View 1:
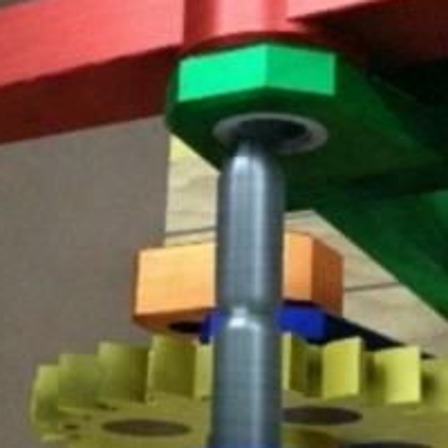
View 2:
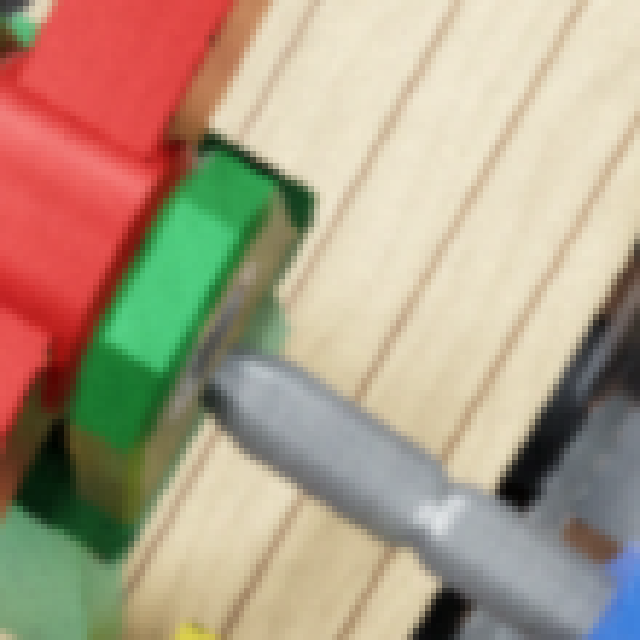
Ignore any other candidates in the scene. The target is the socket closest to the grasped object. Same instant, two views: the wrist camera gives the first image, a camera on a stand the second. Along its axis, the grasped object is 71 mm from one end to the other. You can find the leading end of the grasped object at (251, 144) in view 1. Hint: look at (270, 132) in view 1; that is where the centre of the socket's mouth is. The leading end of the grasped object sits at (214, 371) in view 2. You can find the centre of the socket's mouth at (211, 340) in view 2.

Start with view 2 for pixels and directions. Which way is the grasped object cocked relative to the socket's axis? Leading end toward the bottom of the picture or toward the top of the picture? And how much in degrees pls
Up, 3 degrees

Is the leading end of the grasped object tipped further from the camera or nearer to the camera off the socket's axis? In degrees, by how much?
Nearer, 5 degrees

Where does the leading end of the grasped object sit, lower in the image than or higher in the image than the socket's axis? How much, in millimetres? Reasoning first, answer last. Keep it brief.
Leading end at (214, 371), socket at (211, 340)
Gap along the axis ≈ 1.2 mm
Pushed straight in, it lands at (198, 362)
Its miss has a component of 25.9 px toward the bottom of the picture
Scale that way ≈ 15.06 px/mm
Offset = 25.9 / 15.06 = 1.7 mm
So: Lower, 1.7 mm

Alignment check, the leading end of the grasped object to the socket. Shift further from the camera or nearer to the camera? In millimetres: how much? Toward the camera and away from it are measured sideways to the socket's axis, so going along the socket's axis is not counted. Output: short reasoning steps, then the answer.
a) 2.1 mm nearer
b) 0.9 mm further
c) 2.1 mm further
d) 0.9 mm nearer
View 2: leading end at (214, 371), socket at (211, 340)
View 1: leading end at (251, 144), socket at (270, 132)
Let g be the gap along the axis, d the offset away from view 2's camera, and s the offset downward in view 2
s ≈ 1.7 mm
In view 2 it looks 1.2 mm out along the axis: 1.0 g + 0.1 d = 1.2
In view 1 it looks -1.9 mm across the axis (right is positive): 0.63 d - 0.78 s = -1.9
Solving: g = 1.3 mm, d = -0.9 mm
So: b
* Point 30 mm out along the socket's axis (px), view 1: (260, 422)
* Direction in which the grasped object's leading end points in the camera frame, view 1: [0.00, -0.96, 0.29]
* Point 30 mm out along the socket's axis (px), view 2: (584, 561)
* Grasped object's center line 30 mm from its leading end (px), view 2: (570, 607)
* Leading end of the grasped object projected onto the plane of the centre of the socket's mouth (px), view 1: (252, 133)
